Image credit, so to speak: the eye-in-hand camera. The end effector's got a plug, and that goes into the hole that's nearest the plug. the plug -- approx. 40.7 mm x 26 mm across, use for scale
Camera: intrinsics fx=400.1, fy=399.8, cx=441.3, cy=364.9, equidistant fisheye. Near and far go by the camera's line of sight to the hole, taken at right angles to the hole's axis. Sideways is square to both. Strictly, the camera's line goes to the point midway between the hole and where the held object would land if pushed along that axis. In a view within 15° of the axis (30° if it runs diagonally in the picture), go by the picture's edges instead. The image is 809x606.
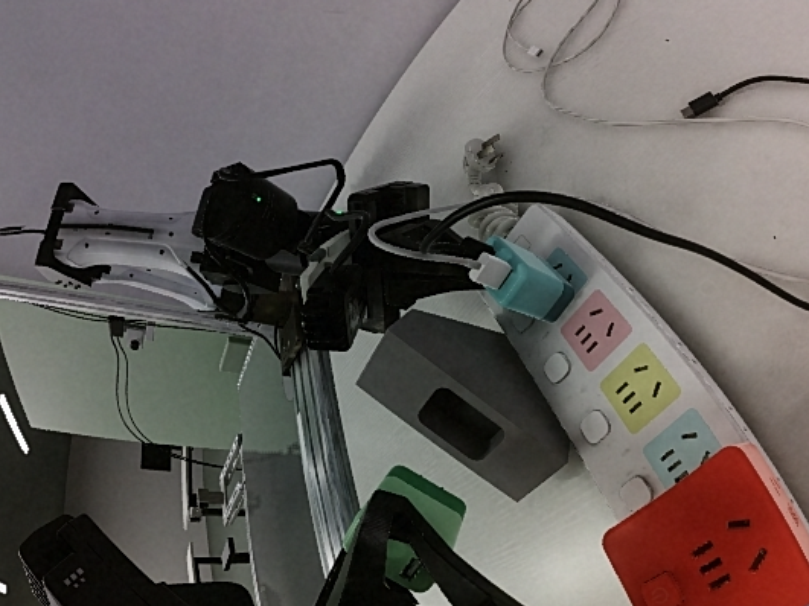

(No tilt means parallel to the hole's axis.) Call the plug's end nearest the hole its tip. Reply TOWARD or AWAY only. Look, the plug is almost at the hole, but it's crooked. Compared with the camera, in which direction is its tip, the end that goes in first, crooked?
AWAY
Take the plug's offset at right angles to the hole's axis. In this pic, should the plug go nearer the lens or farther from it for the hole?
Nearer
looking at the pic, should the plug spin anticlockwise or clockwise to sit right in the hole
clockwise
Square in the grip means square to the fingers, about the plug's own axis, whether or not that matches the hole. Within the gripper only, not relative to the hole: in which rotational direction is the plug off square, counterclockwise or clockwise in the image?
Counterclockwise
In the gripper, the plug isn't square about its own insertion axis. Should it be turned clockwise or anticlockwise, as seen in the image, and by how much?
clockwise, 2°
